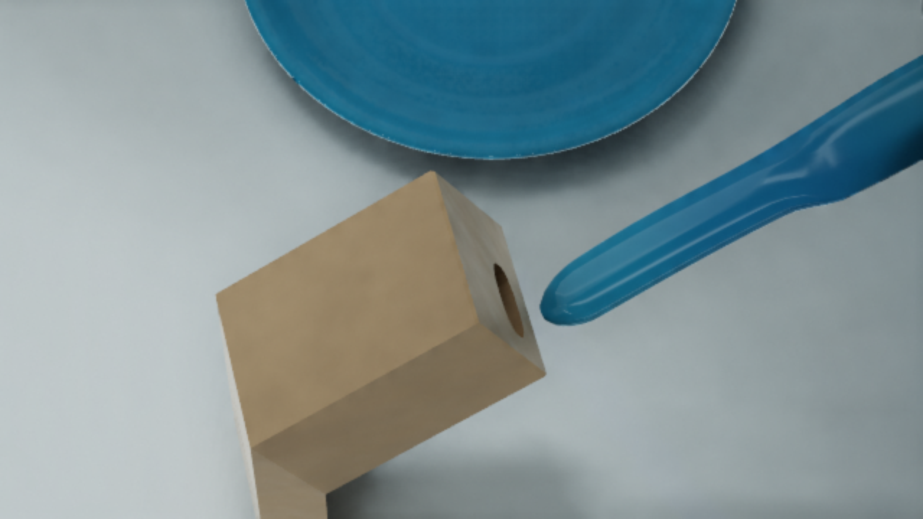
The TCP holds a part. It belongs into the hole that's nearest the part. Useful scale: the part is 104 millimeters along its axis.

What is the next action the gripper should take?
Swing the part's tail end 2.8° further from the camera, pivoting on its leading end. Shift the part 4.5 mm toward the top of the picture and 7.6 mm nearer to the camera. Then push it straight in.
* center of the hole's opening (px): (508, 300)
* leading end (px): (543, 312)
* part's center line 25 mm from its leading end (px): (671, 240)
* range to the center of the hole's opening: 44.6 cm
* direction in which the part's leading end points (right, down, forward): [-0.81, 0.47, 0.35]
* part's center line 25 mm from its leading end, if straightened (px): (674, 241)
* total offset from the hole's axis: 8.8 mm
